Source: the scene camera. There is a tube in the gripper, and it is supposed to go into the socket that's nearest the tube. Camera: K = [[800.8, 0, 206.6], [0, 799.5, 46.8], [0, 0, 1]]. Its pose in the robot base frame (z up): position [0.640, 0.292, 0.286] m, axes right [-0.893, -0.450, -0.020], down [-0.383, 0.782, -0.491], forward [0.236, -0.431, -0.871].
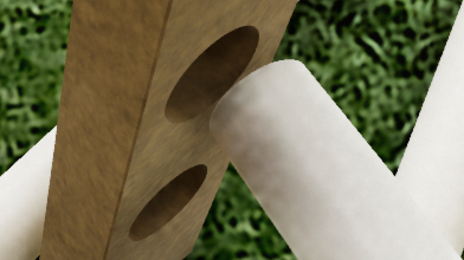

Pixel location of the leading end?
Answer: [257, 99]
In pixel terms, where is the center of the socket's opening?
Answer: [213, 75]
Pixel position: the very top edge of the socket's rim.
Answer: [257, 28]
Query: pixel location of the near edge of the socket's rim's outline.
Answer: [195, 59]
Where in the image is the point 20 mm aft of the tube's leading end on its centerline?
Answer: [302, 159]
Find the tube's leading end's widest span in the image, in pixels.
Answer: 115
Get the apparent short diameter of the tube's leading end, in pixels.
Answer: 49
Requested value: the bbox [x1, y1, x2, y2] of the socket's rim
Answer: [164, 25, 259, 123]
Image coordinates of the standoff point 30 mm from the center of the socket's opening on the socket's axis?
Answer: [305, 163]
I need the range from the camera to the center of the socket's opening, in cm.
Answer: 18.9 cm
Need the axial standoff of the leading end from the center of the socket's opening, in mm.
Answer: 6
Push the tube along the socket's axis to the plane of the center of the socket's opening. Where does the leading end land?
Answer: [241, 84]
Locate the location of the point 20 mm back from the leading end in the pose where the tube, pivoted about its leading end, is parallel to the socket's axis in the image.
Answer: [314, 152]
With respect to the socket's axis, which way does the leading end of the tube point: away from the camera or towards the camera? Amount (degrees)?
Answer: 8.8° away
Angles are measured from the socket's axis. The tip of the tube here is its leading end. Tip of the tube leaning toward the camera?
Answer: No
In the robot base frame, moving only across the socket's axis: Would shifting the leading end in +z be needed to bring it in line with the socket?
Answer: yes
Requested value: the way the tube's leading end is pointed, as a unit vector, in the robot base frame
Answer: [0.84, -0.53, -0.09]
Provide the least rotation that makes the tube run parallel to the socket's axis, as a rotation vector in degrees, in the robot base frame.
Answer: [-2, -5, 12]
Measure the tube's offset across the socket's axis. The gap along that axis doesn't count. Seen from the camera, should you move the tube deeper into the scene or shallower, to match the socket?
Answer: Shallower
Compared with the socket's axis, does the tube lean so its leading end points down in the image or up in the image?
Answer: up
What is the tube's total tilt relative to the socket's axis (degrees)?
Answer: 12.7
